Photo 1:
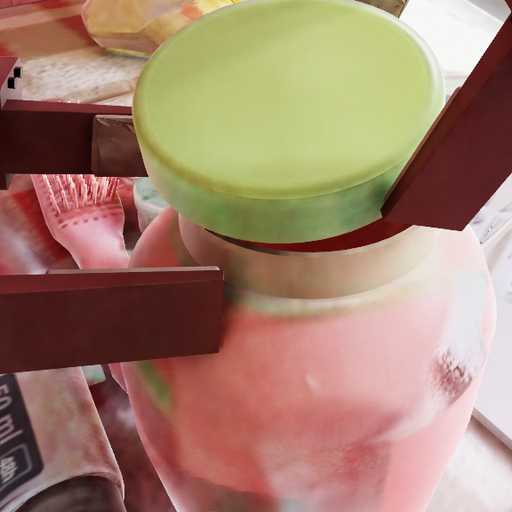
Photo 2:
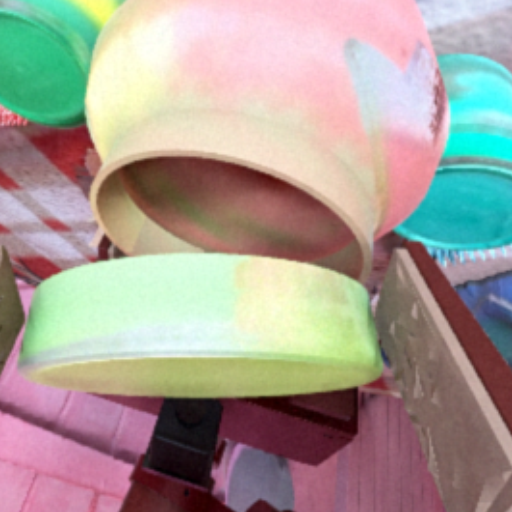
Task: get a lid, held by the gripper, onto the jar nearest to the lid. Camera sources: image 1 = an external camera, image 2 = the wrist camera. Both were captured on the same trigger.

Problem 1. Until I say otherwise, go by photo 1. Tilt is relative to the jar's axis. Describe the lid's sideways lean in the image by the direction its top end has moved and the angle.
Left, 4°

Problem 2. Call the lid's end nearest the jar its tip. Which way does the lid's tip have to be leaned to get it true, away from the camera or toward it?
Toward

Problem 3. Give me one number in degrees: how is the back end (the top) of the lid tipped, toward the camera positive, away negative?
+16°

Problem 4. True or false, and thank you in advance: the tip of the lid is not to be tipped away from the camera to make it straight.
True

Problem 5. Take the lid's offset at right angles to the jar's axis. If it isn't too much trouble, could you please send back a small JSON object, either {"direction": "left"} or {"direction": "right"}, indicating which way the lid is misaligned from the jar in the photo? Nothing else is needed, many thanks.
{"direction": "left"}

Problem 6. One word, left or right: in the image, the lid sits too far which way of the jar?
left
